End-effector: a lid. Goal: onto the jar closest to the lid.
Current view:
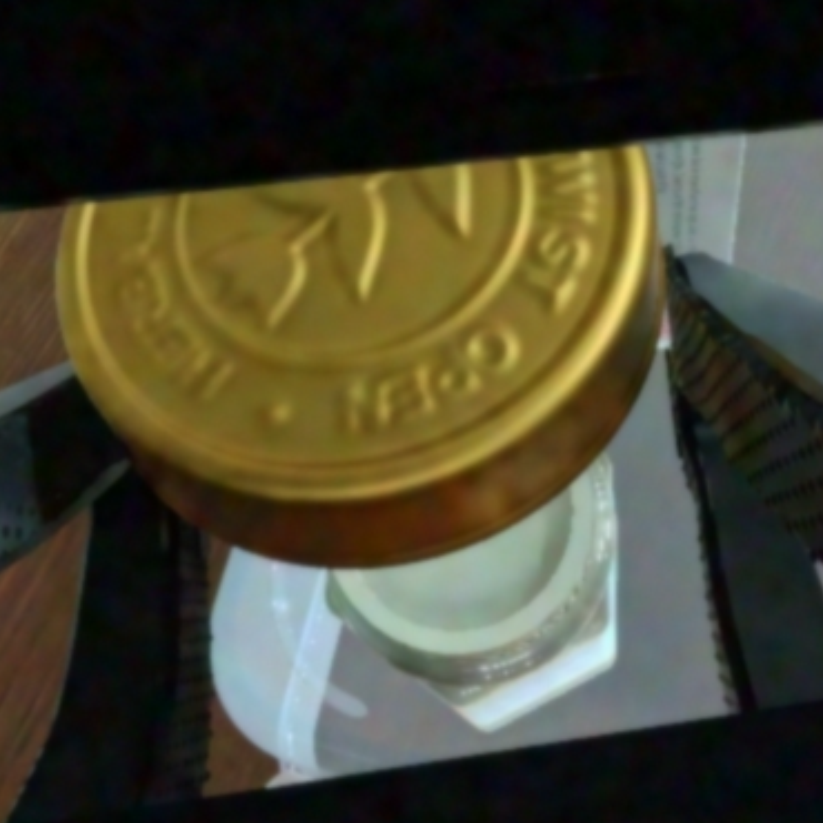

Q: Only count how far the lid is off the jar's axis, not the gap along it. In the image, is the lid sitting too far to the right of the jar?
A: Yes
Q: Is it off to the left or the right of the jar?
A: right
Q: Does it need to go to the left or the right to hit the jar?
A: left
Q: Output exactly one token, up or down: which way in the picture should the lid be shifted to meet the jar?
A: up
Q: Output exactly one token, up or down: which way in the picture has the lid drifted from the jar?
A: down
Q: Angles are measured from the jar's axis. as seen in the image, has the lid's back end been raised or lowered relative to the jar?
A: it's been raised.
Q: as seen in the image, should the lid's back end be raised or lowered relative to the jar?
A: it should be lowered.
